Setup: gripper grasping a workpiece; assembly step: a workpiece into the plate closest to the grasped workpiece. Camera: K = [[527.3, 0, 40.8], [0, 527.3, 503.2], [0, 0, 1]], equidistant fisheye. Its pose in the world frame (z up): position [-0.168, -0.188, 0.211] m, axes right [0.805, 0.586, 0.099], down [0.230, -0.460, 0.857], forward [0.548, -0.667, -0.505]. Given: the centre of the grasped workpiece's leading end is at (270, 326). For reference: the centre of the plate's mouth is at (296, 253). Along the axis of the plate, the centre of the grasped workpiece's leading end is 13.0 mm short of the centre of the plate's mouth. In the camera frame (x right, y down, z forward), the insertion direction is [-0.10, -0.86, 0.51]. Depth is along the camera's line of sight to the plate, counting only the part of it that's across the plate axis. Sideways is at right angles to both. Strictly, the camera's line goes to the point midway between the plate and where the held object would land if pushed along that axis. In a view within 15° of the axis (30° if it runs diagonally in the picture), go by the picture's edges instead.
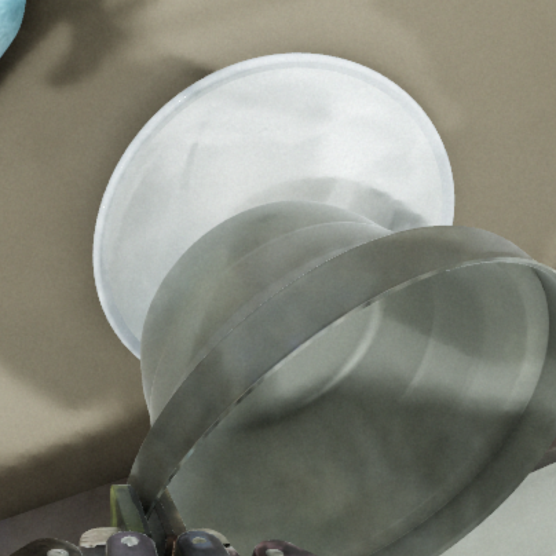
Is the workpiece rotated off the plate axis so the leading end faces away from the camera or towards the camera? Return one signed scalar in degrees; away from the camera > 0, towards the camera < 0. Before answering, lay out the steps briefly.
If it were straight, the workpiece would be seen about 48° from end-on
It's seen about 46° from end-on
Its tail end leans 48 - 46 = 2° towards the camera, so its leading end points away from the camera
Answer: 2
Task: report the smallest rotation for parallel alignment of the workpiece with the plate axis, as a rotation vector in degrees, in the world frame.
[8, 1, 0]
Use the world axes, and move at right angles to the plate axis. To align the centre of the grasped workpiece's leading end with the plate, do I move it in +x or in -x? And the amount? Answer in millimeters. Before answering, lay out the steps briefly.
Move right ≈ 32.5 mm, along [0.17, 0.99, 0.00]
Move away from the camera ≈ -21.3 mm, along [0.99, -0.17, 0.00]
x: 32.5 × 0.17 + -21.3 × 0.99 = -15.6 mm
Answer: -x, 15.6 mm
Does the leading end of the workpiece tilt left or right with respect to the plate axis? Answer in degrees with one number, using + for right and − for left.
-7
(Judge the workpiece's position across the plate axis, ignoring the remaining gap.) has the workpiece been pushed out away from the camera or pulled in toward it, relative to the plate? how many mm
pushed out away from the camera, 21.3 mm
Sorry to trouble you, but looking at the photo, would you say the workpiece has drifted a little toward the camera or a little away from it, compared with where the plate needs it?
away
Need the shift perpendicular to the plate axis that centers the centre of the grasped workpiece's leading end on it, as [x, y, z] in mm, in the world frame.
[-15.6, 35.6, 0.0]
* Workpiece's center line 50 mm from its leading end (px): (318, 389)
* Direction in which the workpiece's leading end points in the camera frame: [-0.16, -0.78, 0.60]
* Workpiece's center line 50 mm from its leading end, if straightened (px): (308, 399)
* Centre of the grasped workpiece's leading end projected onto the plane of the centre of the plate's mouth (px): (261, 310)
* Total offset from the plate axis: 38.9 mm
